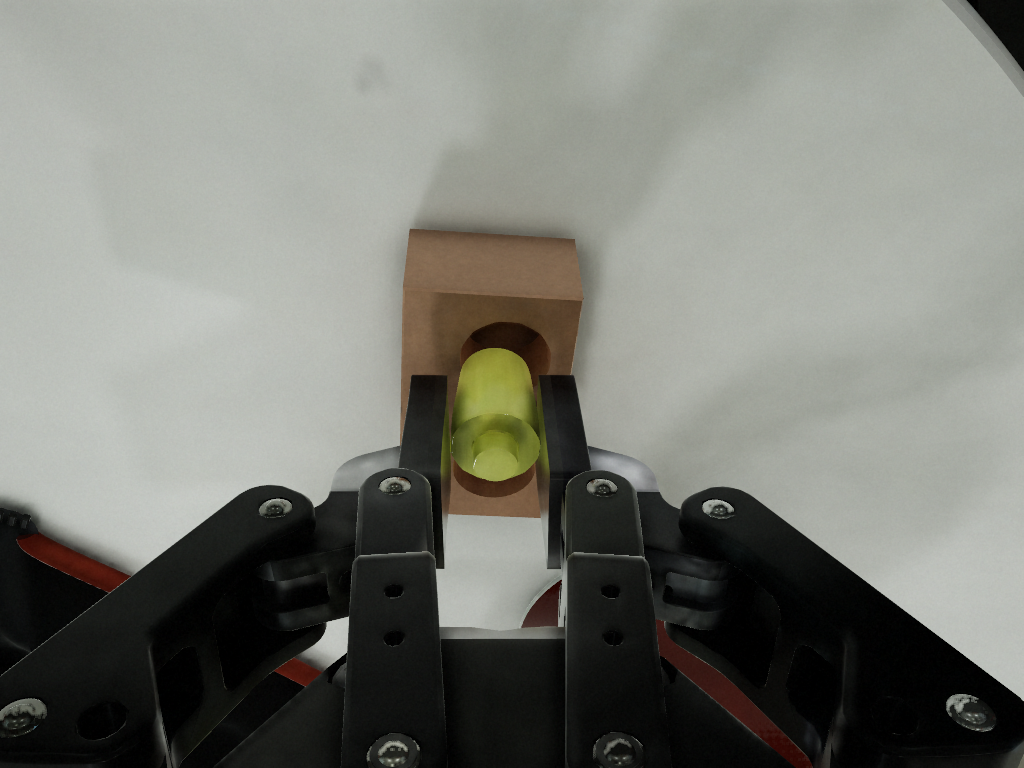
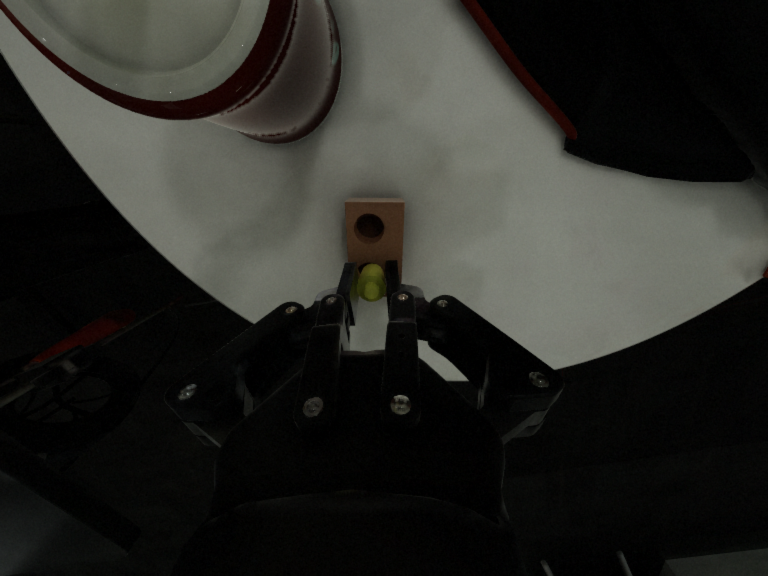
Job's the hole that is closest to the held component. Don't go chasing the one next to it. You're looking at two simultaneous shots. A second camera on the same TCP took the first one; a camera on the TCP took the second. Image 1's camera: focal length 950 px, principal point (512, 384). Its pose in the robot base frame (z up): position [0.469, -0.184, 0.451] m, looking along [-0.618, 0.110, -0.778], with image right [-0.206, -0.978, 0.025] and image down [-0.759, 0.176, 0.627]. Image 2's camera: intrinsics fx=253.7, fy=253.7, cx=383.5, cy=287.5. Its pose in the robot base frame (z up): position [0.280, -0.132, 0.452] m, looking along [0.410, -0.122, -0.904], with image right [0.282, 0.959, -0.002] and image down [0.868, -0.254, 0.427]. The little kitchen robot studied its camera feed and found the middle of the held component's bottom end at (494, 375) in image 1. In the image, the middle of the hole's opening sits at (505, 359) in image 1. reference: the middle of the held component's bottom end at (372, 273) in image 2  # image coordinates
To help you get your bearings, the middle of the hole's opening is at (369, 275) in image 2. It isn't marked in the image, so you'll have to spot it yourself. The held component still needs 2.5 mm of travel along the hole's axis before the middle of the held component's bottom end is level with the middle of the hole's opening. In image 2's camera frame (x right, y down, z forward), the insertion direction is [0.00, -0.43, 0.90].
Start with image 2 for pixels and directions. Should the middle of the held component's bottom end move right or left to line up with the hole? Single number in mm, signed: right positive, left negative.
-2
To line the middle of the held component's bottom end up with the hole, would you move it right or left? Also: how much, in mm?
2 mm left
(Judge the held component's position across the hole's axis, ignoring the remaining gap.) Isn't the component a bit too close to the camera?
Yes
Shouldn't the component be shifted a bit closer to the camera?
No
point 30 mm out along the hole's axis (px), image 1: (508, 452)
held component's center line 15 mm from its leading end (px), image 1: (495, 419)
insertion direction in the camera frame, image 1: [-0.02, -0.63, 0.78]
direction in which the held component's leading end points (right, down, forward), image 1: [-0.02, -0.62, 0.79]
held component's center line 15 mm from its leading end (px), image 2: (371, 282)
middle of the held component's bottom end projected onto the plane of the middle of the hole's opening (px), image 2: (372, 272)
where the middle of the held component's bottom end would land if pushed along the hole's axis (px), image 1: (494, 368)
